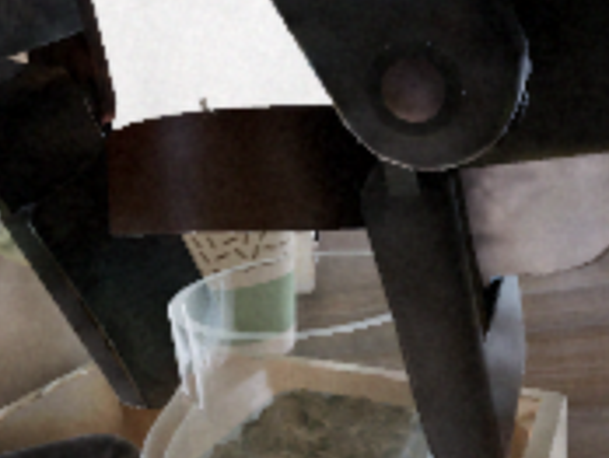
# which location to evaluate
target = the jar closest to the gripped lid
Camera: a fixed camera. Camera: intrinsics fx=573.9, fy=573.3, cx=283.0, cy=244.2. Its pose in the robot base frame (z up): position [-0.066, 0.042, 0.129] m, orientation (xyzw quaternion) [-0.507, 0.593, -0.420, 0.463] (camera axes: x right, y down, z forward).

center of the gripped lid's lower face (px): (281, 230)
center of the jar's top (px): (305, 285)
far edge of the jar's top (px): (300, 253)
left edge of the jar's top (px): (169, 302)
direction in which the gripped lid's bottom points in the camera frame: [0.02, 1.00, 0.03]
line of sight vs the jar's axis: 73 degrees
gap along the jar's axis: 8.8 mm
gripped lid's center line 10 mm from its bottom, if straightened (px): (272, 155)
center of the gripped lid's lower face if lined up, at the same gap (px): (298, 225)
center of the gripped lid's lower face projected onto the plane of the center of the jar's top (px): (289, 292)
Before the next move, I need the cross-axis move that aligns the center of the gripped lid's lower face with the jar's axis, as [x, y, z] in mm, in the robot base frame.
[2.0, -2.5, 0.0]
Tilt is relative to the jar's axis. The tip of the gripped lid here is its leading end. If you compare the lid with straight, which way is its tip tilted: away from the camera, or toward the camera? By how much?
Toward the camera, 11 degrees
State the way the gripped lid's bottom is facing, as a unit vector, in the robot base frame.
[-0.18, 0.11, -0.98]
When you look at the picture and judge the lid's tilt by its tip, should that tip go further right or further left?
The tip should go further right.
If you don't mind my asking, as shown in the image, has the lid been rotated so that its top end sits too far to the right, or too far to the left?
Its top end sits 6° too far to the right.
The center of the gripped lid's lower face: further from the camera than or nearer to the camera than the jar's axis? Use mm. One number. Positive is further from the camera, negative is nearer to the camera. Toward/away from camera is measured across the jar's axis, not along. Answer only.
-2.1
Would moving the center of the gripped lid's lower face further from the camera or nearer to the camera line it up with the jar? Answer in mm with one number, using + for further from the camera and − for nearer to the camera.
2.1
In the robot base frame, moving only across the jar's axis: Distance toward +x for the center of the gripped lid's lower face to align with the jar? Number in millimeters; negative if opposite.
2.0
